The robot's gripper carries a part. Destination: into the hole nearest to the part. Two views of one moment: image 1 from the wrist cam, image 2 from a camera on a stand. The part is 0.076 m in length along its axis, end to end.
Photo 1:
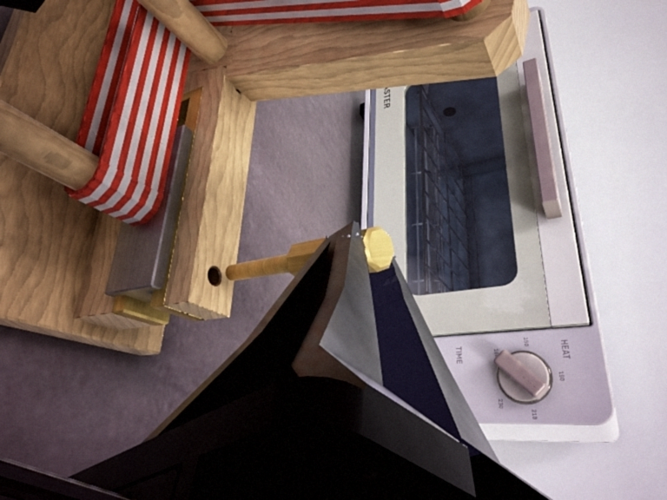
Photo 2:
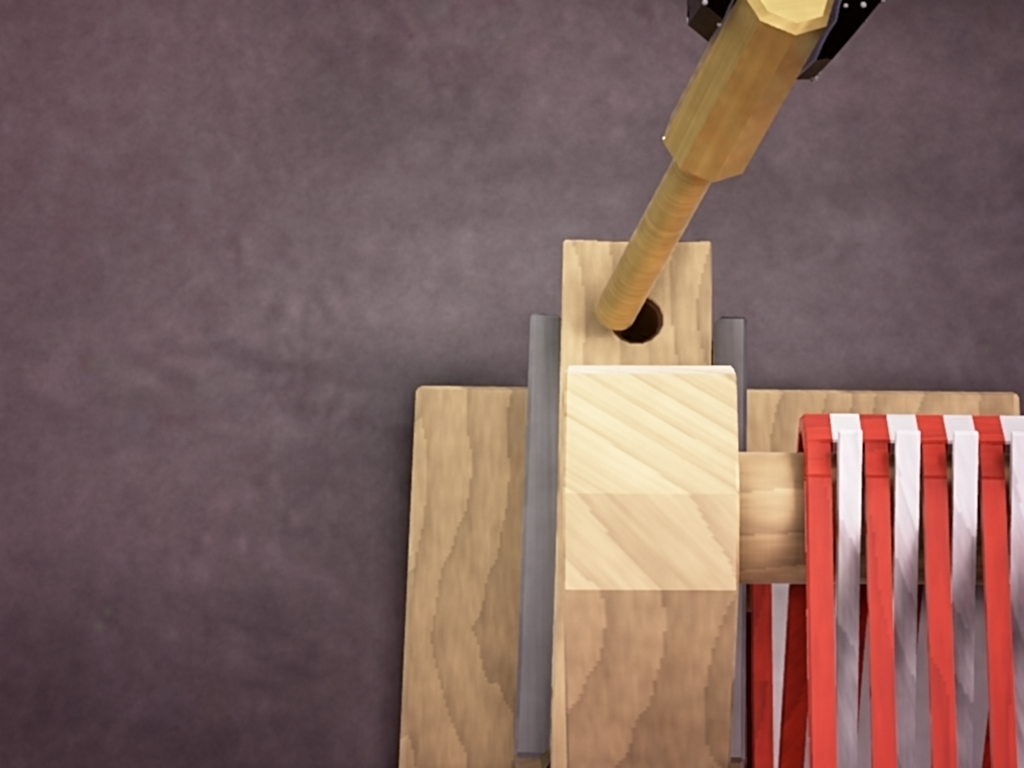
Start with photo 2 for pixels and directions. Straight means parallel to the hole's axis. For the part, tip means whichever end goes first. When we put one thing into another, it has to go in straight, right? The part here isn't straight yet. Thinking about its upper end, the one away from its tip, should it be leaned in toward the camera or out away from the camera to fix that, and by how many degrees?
In toward the camera, 8 degrees.
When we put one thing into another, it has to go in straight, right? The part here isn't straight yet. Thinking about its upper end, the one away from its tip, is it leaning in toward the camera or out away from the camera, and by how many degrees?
Out away from the camera, 8 degrees.
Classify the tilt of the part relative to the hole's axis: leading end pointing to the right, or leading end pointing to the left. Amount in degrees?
18° left
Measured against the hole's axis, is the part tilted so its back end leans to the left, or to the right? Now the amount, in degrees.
18° right
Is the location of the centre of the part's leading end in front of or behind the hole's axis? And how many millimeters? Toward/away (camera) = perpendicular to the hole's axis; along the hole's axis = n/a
1.7 mm in front
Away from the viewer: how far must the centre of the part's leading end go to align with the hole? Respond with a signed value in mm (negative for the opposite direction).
+1.7
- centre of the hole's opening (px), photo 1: [215, 276]
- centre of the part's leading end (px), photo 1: [230, 273]
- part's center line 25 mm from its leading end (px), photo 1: [268, 266]
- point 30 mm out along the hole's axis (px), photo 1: [281, 264]
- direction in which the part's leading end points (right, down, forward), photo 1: [-0.67, 0.12, 0.73]
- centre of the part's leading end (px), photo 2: [611, 317]
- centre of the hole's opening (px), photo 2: [636, 319]
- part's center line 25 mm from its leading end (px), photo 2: [665, 220]
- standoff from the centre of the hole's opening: 4.1 mm
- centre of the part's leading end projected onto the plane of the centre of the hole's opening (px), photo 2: [611, 330]
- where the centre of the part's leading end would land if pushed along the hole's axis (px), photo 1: [222, 274]
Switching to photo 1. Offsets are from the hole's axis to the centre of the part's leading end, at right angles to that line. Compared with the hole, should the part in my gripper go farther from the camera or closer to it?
It should go closer to the camera.
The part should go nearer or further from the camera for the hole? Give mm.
Nearer, 4.0 mm.
